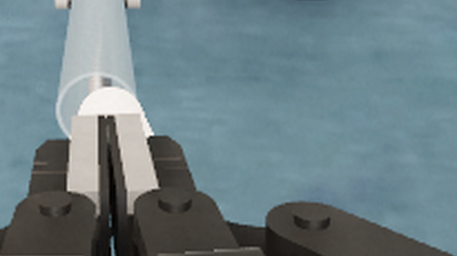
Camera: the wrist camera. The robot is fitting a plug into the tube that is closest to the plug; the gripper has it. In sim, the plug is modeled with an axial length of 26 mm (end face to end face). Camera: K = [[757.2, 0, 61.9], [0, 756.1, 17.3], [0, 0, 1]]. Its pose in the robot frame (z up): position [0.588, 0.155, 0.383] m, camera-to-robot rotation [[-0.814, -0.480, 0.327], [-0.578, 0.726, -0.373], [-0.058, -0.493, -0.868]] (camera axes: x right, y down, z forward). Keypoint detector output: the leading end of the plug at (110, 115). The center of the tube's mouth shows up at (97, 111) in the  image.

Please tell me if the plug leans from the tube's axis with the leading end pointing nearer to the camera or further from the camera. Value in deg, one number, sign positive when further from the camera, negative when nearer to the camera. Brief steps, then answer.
If it were straight, the plug would be seen about 22° from end-on
It's seen about 24° from end-on
Its back end leans 24 - 22 = 2° further from the camera, so its leading end points nearer to the camera
So: -2
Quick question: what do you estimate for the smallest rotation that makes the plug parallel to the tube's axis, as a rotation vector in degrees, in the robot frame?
[2, 1, 0]
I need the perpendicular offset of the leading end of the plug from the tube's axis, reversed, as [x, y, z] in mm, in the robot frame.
[1.4, 3.7, -2.1]
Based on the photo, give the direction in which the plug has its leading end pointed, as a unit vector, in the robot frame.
[0.41, -0.59, -0.69]
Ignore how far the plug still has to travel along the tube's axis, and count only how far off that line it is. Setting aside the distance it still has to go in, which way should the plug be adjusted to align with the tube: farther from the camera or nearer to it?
Farther
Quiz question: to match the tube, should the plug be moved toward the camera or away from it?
Away from it
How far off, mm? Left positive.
-3.3 mm
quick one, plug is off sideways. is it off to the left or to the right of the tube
to the right
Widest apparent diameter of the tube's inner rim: 73 px
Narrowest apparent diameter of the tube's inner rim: 68 px
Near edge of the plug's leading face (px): (109, 85)
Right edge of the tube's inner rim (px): (134, 110)
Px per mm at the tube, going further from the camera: 3.7
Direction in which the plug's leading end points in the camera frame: [0.04, -0.28, 0.96]
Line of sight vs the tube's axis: 22 deg
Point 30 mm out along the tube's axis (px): (97, 163)
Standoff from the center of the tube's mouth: 10.6 mm
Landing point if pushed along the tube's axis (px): (109, 99)
